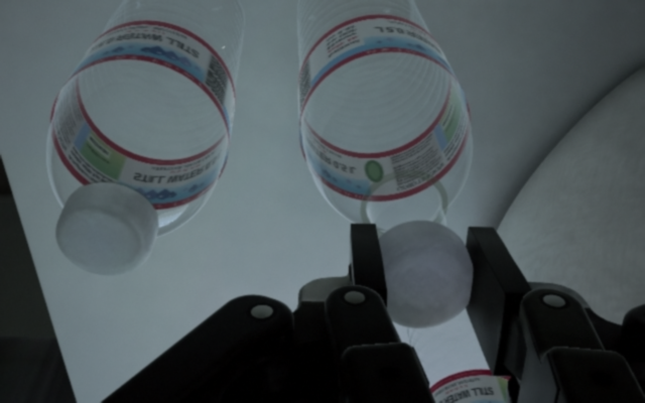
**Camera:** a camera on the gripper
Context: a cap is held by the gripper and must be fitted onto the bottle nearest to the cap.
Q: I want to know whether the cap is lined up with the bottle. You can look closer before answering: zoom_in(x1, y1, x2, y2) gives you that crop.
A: zoom_in(330, 150, 510, 330)
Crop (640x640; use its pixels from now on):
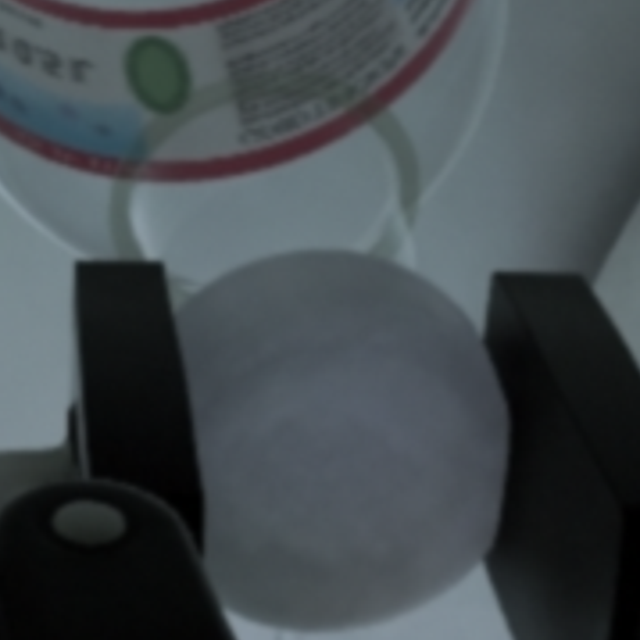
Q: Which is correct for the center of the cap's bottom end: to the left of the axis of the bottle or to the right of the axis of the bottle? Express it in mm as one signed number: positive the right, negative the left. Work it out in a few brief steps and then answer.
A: Leading end at [312, 409], bottle at [283, 278]
Gap along the axis ≈ 16.6 mm
Pushed straight on, it lands at [278, 276]
Its miss has a component of 5.0 px to the left
Scale that way ≈ 11.89 px/mm
Offset = 5.0 / 11.89 = 0.4 mm
Answer: -0.4
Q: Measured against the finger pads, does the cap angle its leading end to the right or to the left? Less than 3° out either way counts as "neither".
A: neither
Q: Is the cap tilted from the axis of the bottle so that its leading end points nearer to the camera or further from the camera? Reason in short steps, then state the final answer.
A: Leading end at [312, 409]
10 mm back along its center line: [329, 475]
If it were straight, that would be at [335, 500]
The difference has a component of 22.7 px nearer to the camera
At about 9.41 px/mm, that's 22.7 / 9.41 = 2.4 mm
Its tail end leans asin(2.4 / 10) = 14° that way, so its leading end points further from the camera
Answer: further
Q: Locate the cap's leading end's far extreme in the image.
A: [350, 557]
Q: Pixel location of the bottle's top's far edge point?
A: [308, 373]
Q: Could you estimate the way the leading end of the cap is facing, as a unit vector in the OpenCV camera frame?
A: [0.01, -0.39, 0.92]
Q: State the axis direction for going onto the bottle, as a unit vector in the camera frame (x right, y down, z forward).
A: [-0.05, -0.60, 0.80]
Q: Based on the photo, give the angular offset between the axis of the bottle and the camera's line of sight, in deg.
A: 41°
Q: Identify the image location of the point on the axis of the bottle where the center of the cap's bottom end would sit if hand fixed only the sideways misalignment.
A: [318, 412]
